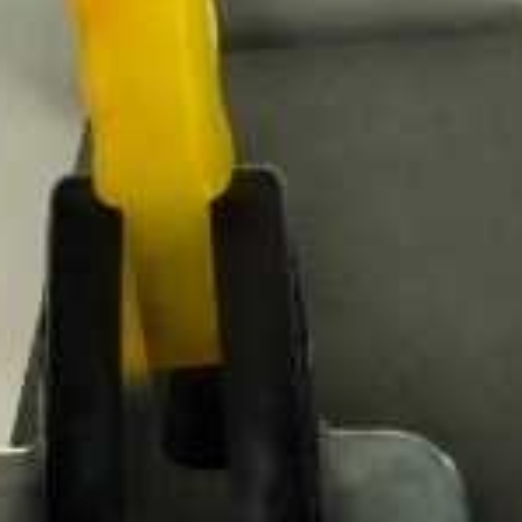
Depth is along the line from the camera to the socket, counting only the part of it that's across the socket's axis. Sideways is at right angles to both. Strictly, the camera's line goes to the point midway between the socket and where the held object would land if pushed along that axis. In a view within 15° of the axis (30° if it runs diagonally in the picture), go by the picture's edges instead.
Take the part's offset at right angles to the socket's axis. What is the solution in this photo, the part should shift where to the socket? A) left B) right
B

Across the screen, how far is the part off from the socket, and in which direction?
2.1 mm to the left

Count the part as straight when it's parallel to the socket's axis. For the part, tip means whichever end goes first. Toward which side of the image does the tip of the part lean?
Left

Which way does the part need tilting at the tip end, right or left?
Right

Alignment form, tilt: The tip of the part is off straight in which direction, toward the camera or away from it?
The tip is off straight by 10° toward the camera.

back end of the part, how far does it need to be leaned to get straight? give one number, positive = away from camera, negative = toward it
-10°

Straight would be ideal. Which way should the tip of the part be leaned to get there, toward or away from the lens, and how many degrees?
Away from the lens, 10°

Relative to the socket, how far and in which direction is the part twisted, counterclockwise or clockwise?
It's twisted 8° counterclockwise.

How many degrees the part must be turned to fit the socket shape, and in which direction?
8° clockwise

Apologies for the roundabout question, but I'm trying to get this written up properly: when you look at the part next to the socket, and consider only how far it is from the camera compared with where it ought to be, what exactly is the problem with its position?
It's too far from the camera
